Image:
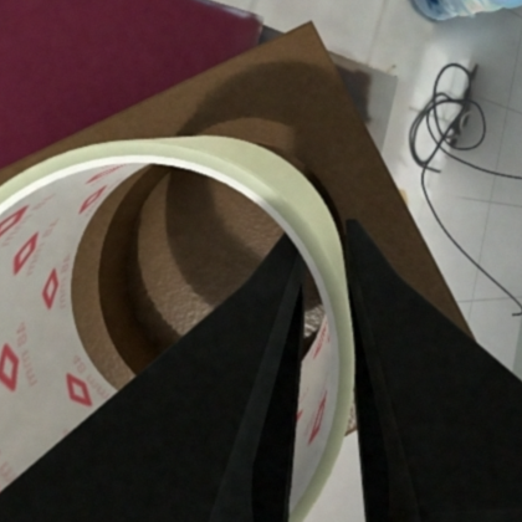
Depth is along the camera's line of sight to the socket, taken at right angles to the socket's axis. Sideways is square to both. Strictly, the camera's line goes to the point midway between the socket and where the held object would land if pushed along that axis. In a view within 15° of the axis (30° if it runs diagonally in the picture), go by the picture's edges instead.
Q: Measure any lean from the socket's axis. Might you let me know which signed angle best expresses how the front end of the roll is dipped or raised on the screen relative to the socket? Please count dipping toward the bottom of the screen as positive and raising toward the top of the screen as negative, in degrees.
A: -9°
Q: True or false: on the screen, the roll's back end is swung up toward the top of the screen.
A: False
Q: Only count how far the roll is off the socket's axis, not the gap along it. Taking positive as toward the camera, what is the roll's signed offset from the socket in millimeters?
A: +1.6 mm
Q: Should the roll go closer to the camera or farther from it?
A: Farther
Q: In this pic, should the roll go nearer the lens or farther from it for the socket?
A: Farther
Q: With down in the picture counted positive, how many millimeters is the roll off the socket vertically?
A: 1.2 mm
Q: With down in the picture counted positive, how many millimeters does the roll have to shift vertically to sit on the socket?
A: -1.2 mm
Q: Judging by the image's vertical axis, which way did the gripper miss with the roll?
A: Down
